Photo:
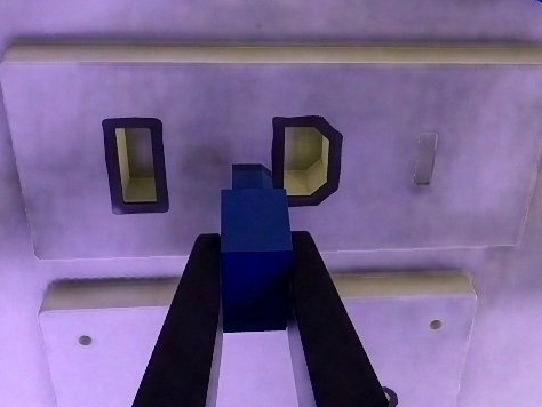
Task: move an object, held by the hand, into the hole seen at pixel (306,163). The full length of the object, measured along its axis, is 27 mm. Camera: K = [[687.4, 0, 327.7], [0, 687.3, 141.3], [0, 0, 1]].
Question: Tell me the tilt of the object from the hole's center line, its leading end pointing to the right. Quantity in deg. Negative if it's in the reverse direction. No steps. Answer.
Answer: 0
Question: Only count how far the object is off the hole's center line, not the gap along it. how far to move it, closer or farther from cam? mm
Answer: farther, 0.9 mm
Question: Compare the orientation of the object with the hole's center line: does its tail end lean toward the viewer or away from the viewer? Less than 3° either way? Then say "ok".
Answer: away
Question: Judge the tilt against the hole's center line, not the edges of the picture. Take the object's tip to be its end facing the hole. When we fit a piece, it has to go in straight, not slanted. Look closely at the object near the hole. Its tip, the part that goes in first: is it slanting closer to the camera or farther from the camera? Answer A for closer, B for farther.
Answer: A
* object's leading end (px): (251, 195)
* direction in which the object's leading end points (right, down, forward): [-0.12, -0.59, 0.80]
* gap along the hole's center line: 11.7 mm
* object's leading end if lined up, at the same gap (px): (311, 192)
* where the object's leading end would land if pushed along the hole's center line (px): (250, 165)
